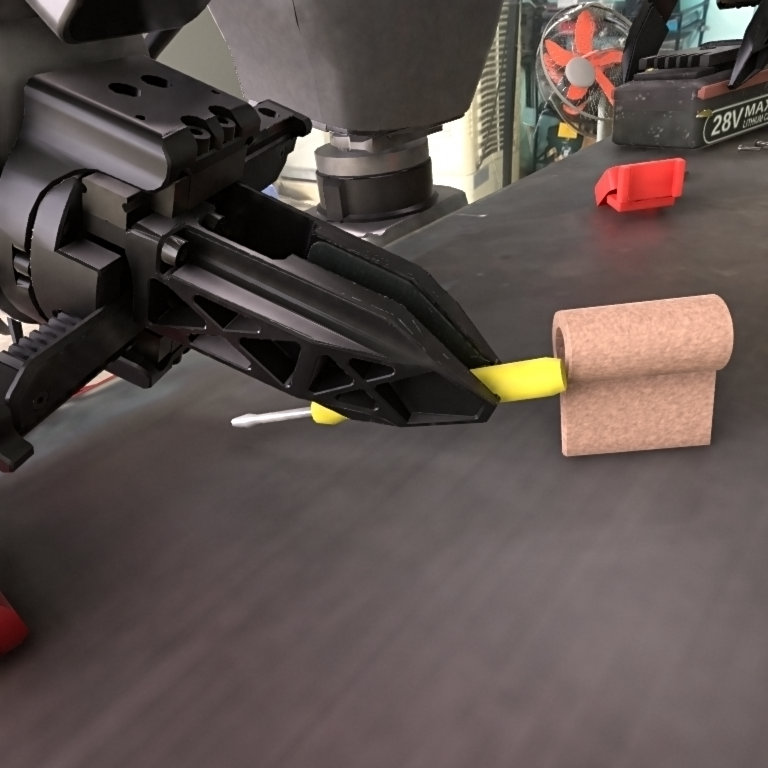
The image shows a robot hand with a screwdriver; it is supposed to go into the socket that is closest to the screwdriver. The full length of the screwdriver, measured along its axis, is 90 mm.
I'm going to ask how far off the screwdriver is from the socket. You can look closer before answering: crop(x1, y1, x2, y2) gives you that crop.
crop(460, 270, 630, 440)
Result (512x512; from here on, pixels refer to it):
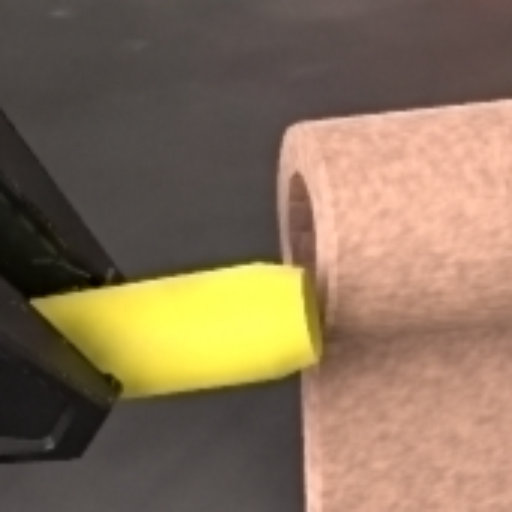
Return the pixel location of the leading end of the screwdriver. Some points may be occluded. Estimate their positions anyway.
(311, 314)
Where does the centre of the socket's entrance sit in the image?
(301, 234)
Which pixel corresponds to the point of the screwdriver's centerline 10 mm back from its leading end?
(171, 335)
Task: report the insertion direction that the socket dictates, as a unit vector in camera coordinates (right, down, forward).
[0.99, -0.10, -0.10]
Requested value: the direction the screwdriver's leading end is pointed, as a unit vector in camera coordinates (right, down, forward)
[0.89, -0.14, -0.43]
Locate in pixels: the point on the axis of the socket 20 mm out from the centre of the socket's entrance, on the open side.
(33, 261)
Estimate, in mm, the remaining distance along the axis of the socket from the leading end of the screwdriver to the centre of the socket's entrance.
1.3 mm
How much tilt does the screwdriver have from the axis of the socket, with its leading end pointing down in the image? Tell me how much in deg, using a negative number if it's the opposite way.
-3
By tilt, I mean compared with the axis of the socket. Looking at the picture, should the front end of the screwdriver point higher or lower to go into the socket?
lower
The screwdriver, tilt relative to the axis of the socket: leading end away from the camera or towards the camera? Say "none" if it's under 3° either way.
towards
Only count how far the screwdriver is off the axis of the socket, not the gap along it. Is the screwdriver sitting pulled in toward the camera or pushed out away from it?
Pulled in toward the camera, 7.2 mm.
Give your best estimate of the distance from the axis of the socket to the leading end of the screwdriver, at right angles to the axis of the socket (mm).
9.3 mm
